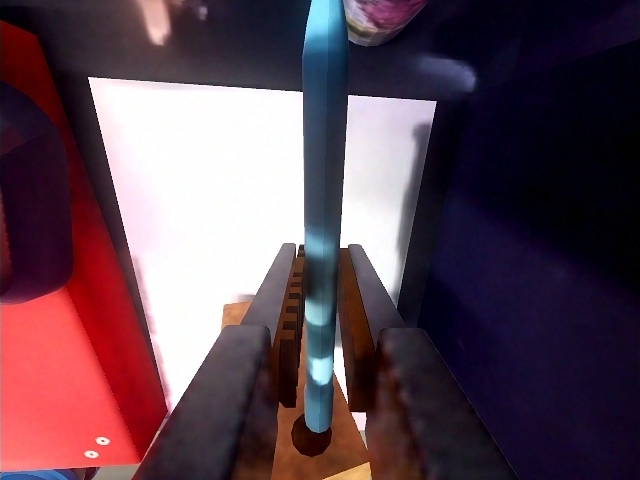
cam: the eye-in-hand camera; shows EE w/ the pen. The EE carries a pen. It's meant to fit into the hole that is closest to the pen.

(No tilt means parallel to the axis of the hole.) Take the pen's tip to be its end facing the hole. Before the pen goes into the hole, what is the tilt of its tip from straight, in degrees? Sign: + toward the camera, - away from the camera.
-3°
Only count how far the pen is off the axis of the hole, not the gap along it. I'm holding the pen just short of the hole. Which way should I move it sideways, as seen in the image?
Left.
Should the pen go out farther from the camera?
No
